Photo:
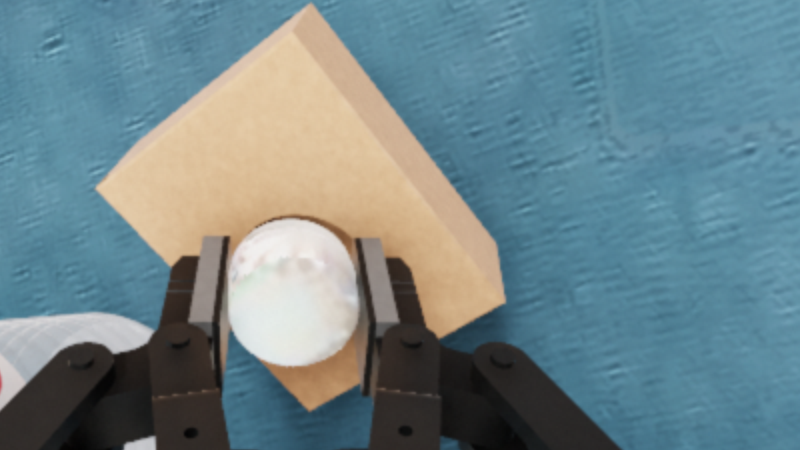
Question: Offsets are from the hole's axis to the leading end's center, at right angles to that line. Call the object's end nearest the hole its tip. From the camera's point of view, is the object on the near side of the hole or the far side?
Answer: The near side.
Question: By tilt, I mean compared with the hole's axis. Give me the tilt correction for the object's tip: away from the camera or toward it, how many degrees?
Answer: Toward the camera, 5°
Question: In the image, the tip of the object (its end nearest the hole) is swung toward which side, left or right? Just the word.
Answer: left
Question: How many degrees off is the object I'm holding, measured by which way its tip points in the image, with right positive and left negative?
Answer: -10°
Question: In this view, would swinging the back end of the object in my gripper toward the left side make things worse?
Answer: No
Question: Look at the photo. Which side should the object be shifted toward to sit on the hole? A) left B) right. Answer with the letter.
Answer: B
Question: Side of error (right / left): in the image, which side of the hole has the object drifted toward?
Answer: Left
